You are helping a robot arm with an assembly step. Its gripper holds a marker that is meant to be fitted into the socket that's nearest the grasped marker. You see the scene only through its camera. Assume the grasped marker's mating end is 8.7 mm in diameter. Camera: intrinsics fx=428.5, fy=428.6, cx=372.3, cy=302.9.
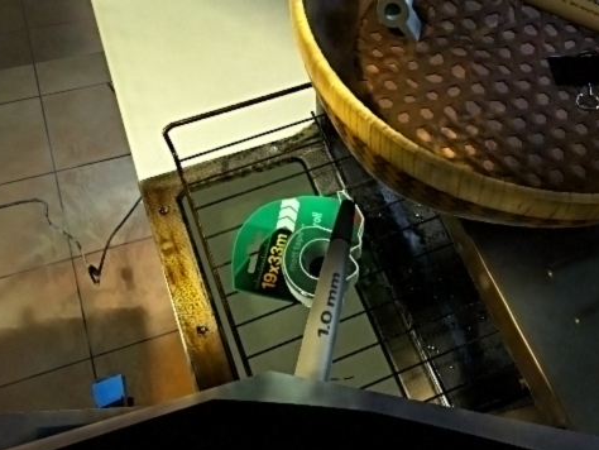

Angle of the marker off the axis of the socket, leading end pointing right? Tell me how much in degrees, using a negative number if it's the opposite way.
-1
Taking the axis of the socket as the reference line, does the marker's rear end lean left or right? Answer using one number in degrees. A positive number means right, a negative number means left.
+1
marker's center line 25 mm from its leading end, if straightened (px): [337, 250]
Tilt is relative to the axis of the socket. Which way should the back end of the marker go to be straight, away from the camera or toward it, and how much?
Away from the camera, 10 degrees.
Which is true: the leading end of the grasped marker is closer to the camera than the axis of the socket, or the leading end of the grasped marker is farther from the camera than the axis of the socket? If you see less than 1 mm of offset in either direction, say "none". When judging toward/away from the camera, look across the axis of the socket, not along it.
none
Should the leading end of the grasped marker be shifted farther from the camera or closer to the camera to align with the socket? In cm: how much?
0.03 cm closer
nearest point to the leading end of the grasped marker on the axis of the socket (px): [347, 203]
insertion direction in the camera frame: [0.18, -0.92, 0.35]
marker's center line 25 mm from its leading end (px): [339, 245]
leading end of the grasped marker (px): [348, 203]
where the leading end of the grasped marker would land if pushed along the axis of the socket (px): [393, 12]
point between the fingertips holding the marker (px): [298, 441]
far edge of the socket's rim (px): [391, 19]
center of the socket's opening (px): [392, 11]
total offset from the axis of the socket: 0.06 cm
